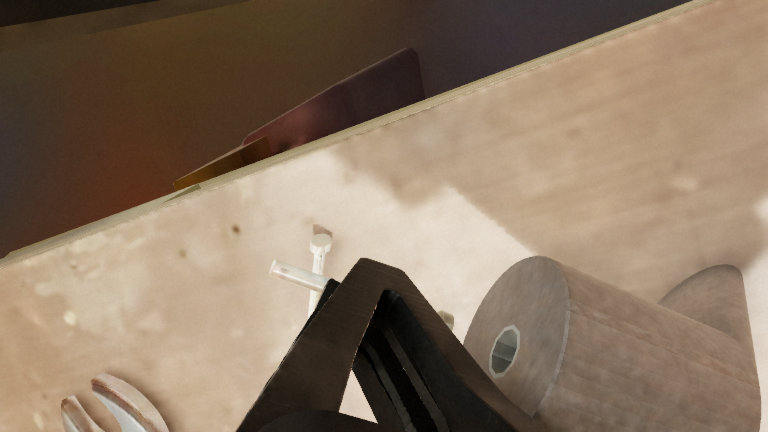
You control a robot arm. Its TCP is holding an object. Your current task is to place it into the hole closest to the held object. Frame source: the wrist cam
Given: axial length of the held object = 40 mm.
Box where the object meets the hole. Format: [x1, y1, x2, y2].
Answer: [420, 280, 560, 420]
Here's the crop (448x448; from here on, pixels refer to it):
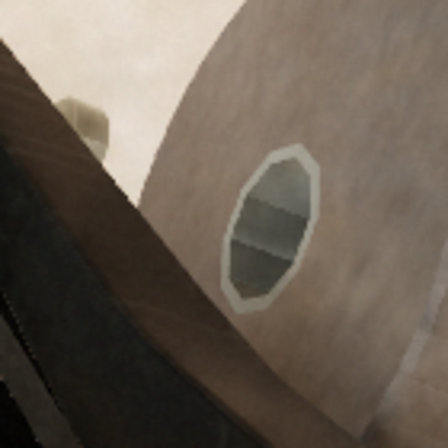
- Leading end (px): [89, 154]
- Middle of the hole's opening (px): [269, 228]
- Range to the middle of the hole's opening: 15.9 cm
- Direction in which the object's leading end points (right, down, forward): [0.91, 0.35, 0.25]
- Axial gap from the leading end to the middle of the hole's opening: 11 mm
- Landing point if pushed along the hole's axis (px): [234, 210]
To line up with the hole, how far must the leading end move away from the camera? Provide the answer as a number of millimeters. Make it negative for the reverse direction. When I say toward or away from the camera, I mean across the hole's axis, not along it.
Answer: -6
